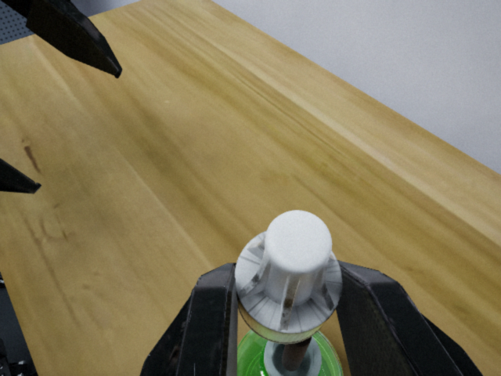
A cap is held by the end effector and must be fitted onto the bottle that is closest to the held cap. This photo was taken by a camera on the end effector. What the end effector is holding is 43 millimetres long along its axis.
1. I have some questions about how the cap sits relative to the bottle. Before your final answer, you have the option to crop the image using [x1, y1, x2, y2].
[180, 180, 350, 350]
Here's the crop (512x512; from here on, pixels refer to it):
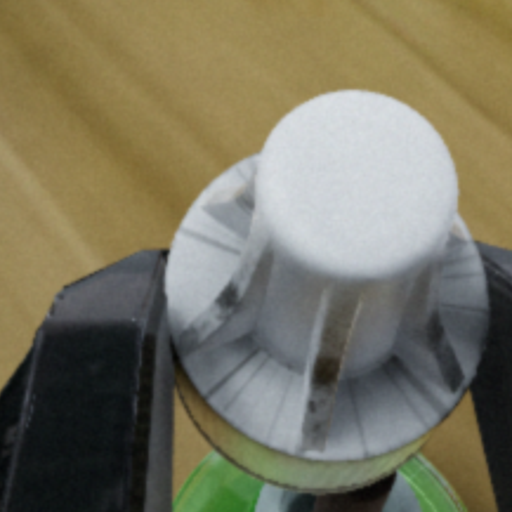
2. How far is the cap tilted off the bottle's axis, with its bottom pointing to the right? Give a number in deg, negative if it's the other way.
-2
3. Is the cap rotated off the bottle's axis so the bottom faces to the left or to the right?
Left
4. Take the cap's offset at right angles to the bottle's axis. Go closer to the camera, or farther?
Closer.
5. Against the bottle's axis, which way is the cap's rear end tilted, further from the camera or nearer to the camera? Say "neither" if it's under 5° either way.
Nearer
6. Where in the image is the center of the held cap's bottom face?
(311, 338)
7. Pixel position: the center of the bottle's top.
(362, 463)
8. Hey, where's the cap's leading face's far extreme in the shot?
(347, 207)
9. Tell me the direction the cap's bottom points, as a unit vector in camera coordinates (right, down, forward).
[0.01, 0.50, 0.86]
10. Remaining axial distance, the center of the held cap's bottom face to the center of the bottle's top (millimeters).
6.8 mm
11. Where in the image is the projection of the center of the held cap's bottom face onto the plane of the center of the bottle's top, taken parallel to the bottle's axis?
(307, 364)
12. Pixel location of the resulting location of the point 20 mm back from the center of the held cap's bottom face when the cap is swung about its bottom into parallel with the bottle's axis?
(328, 242)
